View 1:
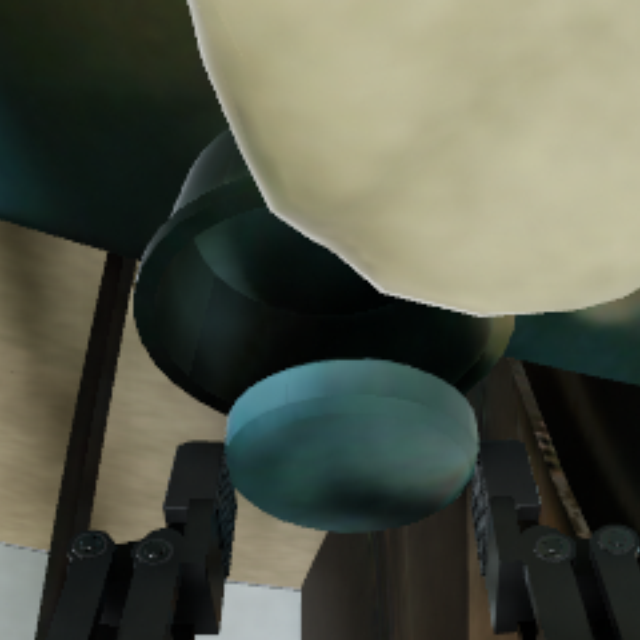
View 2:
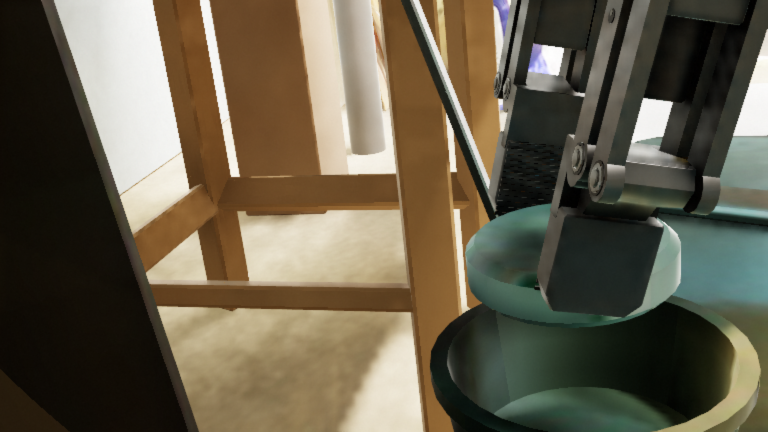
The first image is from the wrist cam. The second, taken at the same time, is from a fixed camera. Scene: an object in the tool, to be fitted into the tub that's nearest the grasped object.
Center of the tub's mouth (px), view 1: (324, 325)
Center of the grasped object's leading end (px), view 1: (351, 425)
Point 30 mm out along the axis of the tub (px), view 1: (323, 458)
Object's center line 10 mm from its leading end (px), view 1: (352, 473)
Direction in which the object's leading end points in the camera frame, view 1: [-0.03, -0.58, 0.81]
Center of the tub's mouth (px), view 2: (587, 351)
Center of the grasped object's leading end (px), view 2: (571, 282)
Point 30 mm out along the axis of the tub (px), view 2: (584, 229)
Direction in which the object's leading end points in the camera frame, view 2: [0.12, 0.93, 0.34]
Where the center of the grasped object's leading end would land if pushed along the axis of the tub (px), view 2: (574, 365)
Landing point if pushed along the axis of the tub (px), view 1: (350, 339)
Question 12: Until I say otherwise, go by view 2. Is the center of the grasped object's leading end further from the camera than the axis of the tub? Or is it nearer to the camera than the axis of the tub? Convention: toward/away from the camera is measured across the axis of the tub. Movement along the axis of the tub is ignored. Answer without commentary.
Nearer
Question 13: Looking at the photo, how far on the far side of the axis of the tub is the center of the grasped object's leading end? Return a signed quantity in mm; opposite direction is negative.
-6
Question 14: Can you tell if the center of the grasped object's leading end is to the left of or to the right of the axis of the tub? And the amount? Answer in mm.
3 mm left
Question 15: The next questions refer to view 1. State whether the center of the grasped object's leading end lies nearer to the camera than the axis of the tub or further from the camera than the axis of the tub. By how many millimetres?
4 mm further
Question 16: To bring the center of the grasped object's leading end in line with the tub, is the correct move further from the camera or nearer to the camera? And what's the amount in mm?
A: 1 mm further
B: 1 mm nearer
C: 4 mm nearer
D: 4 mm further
C
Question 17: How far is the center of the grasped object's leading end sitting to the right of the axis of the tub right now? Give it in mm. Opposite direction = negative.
5
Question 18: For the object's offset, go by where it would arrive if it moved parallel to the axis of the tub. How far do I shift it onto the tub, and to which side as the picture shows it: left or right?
5 mm to the left
